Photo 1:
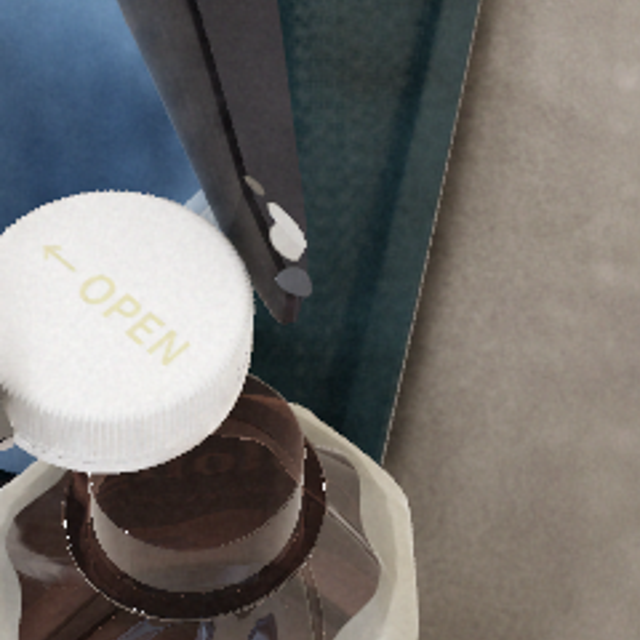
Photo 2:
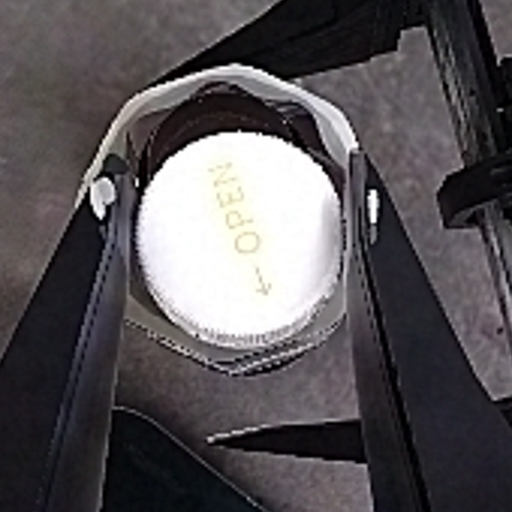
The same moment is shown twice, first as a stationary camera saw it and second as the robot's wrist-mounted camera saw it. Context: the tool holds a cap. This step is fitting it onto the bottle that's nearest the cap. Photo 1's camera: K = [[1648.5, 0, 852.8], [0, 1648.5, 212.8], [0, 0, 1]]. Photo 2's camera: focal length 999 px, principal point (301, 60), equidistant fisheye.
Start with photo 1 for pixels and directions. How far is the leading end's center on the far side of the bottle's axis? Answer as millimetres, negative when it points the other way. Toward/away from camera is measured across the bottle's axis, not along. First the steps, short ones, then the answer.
Photo 1: leading end at (115, 357), bottle at (198, 453)
Photo 2: leading end at (241, 252), bottle at (222, 163)
Let g be the gap along the axis, d the offset away from photo 1's camera, and s the offset to the right in photo 1
s ≈ -8.7 mm
In photo 1 it looks 12.0 mm out along the axis: 0.45 g + 0.89 d + 0.04 s = 12.0
In photo 2 it looks -14.1 mm out along the axis: 0.22 g - 0.82 d + 0.53 s = -14.1
Solving: g = 3.0 mm, d = 12.4 mm
Answer: 12.4

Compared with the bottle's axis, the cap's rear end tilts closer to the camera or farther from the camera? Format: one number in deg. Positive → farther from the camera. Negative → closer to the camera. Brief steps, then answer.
Leading end at (115, 357)
10 mm back along its center line: (114, 319)
If it were straight, that would be at (112, 314)
The difference has a component of 5.2 px closer to the camera
At about 7.42 px/mm, that's 5.2 / 7.42 = 0.7 mm
Its rear end leans asin(0.7 / 10) = 4° that way, so its leading end points farther from the camera
Answer: -4

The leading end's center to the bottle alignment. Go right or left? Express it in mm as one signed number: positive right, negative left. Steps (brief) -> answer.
Leading end at (115, 357), bottle at (198, 453)
Gap along the axis ≈ 2.9 mm
Pushed straight on, it lands at (116, 369)
Its miss has a component of 78.2 px left
Scale that way ≈ 9.0 px/mm
Offset = 78.2 / 9.0 = 8.7 mm
Answer: 8.7
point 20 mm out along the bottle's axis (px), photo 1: (198, 372)
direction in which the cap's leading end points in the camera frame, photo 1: [-0.34, 0.50, 0.79]
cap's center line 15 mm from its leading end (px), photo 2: (239, 230)
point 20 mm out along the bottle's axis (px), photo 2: (216, 132)
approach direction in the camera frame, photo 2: [-0.04, 0.32, 0.95]
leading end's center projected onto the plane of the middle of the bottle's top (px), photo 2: (242, 254)

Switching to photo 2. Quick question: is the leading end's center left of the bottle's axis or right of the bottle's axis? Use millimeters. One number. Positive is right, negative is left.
3.4

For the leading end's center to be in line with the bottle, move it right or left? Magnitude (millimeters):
left, 3.4 mm
